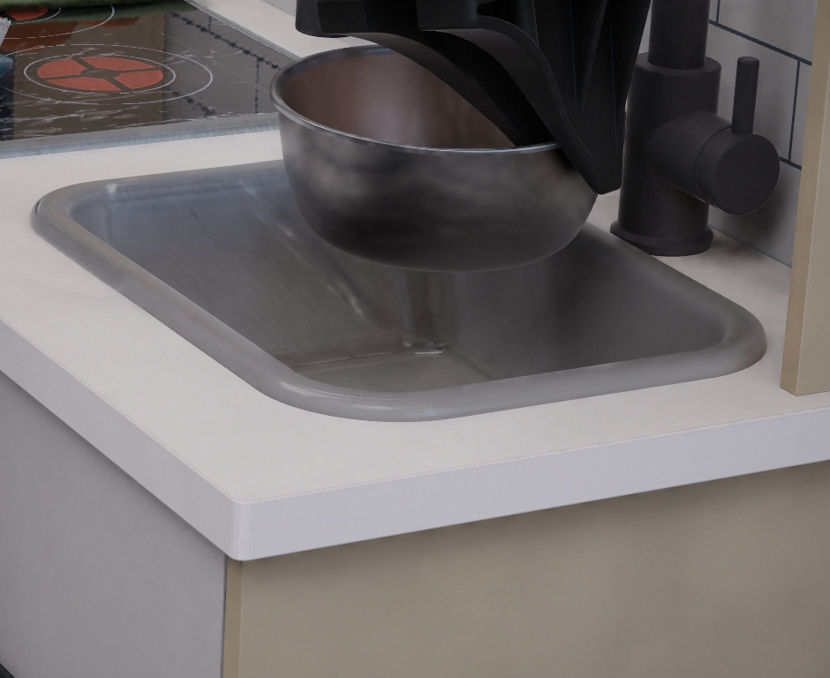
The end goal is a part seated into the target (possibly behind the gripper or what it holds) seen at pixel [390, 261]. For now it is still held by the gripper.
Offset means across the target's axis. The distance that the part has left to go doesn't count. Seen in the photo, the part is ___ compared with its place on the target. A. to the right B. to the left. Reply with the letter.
A
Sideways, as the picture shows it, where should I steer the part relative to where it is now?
Further left
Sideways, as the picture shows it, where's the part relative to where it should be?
Too far right
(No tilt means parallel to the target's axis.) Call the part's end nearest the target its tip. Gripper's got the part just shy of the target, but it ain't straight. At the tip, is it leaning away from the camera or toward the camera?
Away
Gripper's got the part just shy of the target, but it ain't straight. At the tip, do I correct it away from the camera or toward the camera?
Toward
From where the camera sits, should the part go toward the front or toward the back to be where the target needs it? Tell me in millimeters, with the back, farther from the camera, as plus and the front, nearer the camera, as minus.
-12.5 mm
